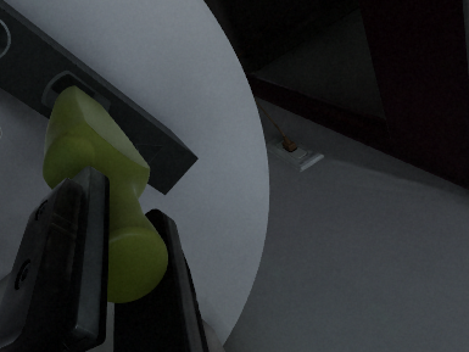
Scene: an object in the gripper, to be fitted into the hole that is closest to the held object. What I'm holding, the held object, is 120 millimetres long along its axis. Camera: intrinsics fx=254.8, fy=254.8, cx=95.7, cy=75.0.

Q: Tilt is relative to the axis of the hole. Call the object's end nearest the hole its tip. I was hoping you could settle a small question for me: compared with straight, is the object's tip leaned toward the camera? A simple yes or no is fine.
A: No
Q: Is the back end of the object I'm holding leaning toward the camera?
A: Yes.
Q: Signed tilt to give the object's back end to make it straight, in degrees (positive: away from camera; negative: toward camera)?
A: +3°
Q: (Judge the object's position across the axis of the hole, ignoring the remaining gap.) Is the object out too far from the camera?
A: Yes
